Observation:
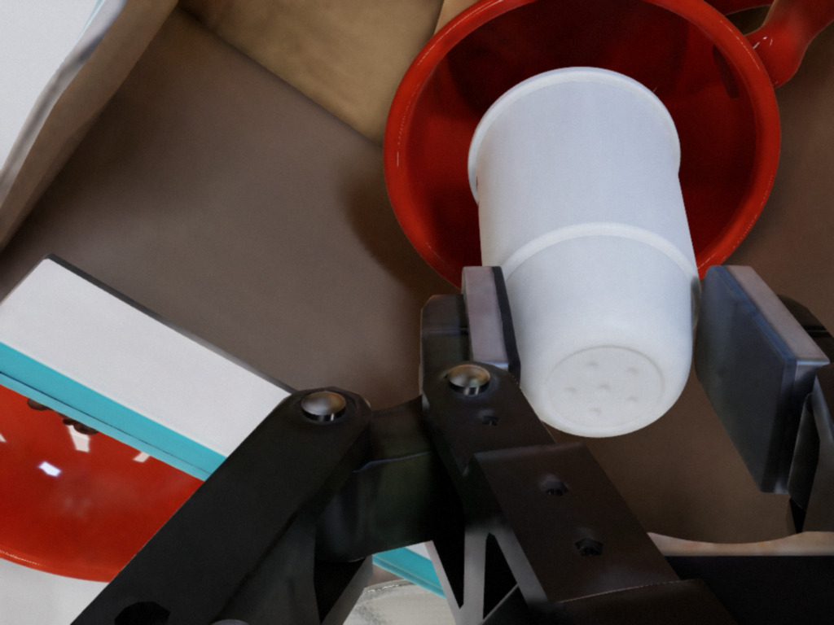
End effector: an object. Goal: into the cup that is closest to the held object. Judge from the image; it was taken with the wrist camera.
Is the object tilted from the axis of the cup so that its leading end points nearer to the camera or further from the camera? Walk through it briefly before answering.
If it were straight, the object would be seen about 29° from end-on
It's seen about 32° from end-on
Its back end leans 32 - 29 = 3° further from the camera, so its leading end points nearer to the camera
Answer: nearer
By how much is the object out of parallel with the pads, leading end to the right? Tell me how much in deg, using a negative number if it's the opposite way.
4
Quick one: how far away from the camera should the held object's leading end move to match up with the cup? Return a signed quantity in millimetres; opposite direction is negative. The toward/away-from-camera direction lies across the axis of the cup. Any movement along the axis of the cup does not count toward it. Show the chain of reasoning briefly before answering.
Leading end at (572, 159), cup at (577, 169)
Gap along the axis ≈ 8.6 mm
Pushed straight in, it lands at (570, 141)
Its miss has a component of 29.0 px nearer to the camera
Scale that way ≈ 3.87 px/mm
Offset = 29.0 / 3.87 = 7.5 mm
Answer: 7.5
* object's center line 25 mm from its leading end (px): (580, 225)
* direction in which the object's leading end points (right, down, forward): [0.05, -0.64, 0.76]
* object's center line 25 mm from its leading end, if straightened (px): (577, 220)
